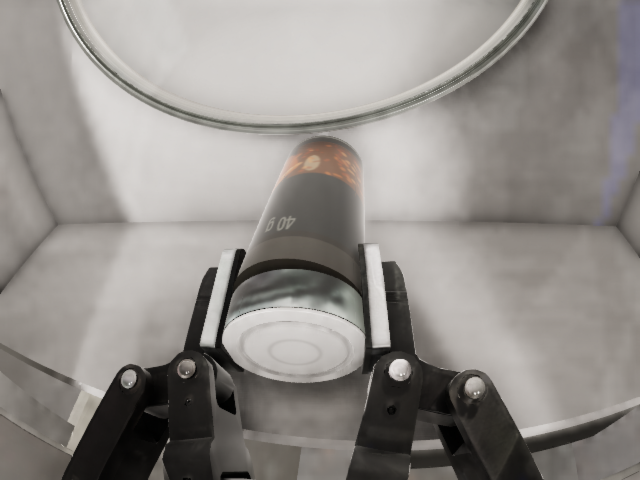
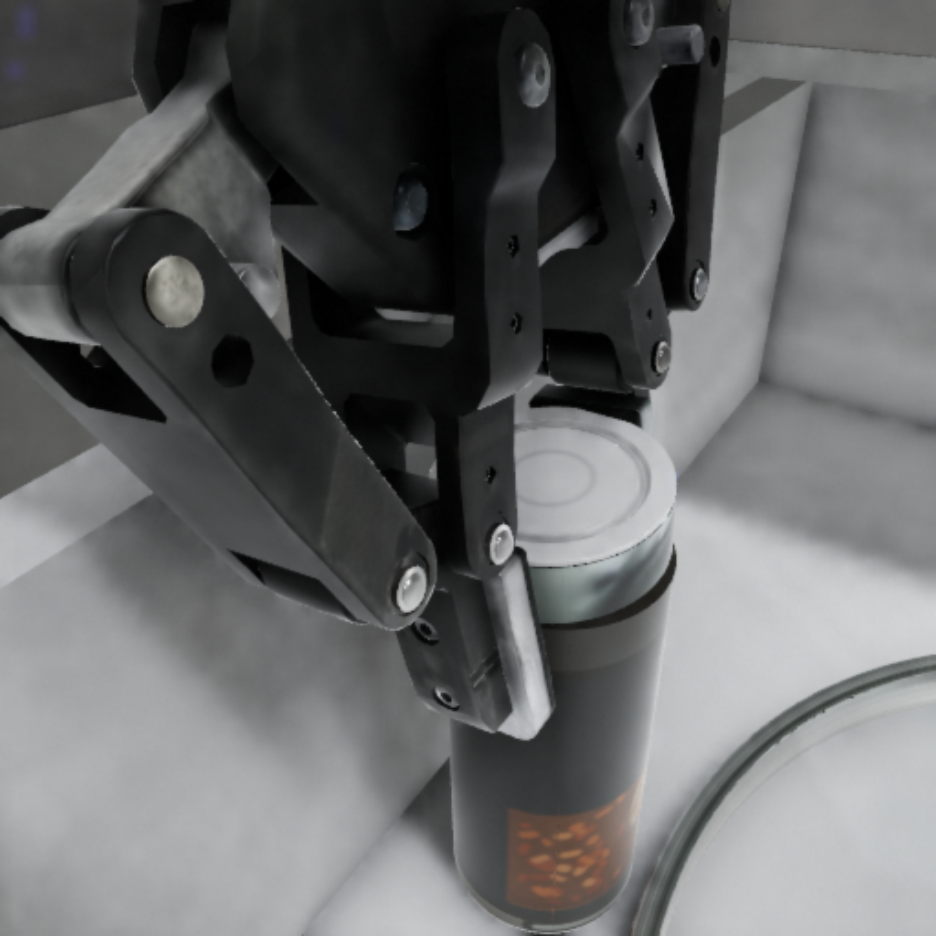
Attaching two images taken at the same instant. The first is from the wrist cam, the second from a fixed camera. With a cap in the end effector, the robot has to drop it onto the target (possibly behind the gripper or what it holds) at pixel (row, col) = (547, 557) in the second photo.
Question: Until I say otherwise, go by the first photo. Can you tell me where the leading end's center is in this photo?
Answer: (297, 315)
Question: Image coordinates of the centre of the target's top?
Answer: (297, 307)
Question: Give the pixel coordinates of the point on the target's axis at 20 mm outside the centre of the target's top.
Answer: (286, 366)
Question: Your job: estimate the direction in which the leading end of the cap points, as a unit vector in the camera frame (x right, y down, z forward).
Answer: [0.02, -0.65, 0.76]
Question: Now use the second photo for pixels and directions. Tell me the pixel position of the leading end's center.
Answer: (552, 535)
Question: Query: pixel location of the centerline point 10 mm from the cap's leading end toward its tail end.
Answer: (550, 490)
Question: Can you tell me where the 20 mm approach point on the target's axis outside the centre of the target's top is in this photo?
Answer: (562, 450)
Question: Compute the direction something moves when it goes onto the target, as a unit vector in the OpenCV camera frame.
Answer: [0.02, 0.83, 0.56]
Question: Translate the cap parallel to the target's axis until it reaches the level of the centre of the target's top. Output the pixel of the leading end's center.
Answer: (551, 546)
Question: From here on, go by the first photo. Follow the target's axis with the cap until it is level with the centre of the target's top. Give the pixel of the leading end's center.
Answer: (298, 309)
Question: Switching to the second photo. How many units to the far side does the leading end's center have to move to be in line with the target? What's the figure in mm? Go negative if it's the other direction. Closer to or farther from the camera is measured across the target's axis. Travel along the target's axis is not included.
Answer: -0.2
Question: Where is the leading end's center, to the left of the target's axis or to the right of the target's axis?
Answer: Left
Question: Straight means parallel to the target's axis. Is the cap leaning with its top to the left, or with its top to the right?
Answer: Top to the left
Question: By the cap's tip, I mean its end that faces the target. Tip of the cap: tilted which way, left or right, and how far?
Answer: 3° to the right
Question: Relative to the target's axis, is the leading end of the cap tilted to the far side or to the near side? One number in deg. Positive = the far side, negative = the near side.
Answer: 4
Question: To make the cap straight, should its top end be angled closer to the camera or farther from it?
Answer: It should be angled farther from the camera.
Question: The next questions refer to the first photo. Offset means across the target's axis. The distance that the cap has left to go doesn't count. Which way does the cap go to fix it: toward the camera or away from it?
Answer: Toward the camera, 0.9 mm.
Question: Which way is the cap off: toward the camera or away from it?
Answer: Away from the camera, 0.9 mm.
